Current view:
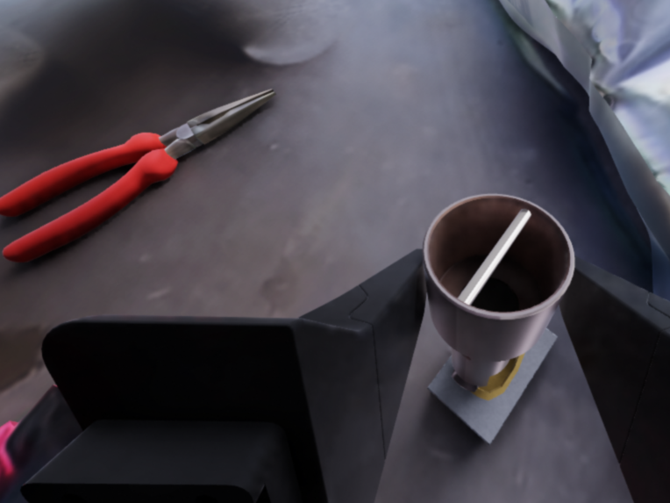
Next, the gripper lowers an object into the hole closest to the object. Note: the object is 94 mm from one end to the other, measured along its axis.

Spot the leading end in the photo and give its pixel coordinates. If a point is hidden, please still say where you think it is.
(479, 356)

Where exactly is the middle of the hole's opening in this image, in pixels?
(494, 355)

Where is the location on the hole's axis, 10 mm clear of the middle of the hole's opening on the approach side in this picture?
(495, 354)

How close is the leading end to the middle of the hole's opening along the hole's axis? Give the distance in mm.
Can't tell exactly from nearly end-on: about 0 to 11 mm. A side view would help.

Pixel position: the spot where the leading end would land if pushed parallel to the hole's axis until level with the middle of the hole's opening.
(479, 356)

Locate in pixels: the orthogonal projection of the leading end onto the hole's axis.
(494, 354)

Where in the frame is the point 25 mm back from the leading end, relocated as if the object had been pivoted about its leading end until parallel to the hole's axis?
(480, 354)

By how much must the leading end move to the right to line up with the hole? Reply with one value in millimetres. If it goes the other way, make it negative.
7.7

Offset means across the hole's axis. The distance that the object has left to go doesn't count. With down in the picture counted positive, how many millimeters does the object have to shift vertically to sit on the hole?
-0.8 mm

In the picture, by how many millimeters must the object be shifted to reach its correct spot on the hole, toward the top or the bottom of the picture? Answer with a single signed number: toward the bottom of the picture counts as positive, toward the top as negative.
-0.8 mm

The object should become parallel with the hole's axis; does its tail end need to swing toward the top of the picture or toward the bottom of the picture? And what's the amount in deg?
16° down

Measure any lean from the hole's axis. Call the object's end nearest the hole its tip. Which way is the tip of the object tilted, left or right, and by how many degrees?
Left, 3 degrees

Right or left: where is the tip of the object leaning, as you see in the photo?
left
